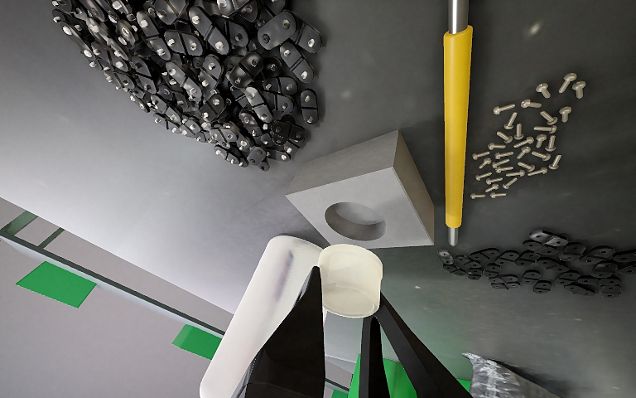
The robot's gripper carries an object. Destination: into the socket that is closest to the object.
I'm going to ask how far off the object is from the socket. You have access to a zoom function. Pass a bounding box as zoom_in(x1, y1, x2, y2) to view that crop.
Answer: zoom_in(300, 160, 460, 320)
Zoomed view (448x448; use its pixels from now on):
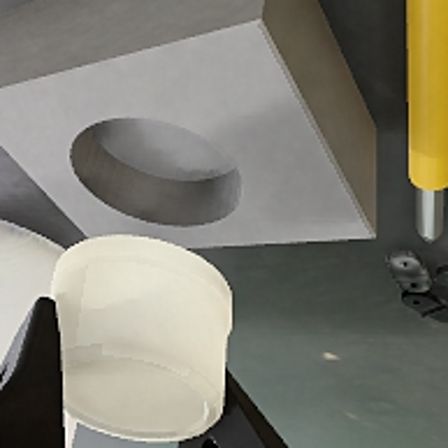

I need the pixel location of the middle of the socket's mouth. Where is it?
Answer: [153, 176]

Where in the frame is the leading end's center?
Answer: [141, 289]

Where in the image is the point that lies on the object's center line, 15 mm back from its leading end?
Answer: [134, 351]

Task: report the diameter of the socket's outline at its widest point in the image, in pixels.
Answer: 178

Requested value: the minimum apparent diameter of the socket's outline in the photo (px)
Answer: 101

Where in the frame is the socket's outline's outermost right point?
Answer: [243, 199]

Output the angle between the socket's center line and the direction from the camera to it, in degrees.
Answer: 55

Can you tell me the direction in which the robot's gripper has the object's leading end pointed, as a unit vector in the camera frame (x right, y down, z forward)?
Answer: [0.19, -0.65, 0.73]

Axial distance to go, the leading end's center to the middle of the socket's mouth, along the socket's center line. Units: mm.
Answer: 29.1 mm

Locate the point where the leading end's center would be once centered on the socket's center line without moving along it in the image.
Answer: [126, 280]

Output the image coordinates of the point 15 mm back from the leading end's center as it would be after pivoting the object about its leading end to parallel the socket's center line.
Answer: [125, 353]

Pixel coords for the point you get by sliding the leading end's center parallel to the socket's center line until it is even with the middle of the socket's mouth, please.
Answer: [166, 184]

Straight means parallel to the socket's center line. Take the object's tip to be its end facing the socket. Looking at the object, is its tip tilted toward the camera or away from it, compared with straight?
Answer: away

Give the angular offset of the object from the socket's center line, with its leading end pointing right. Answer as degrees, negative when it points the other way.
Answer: -6

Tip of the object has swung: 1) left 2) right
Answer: 1

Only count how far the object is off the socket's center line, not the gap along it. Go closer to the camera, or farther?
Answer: Closer.

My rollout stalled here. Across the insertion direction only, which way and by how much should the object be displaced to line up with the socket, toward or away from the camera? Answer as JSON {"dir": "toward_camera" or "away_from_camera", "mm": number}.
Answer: {"dir": "toward_camera", "mm": 2.1}

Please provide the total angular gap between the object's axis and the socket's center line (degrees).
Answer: 11
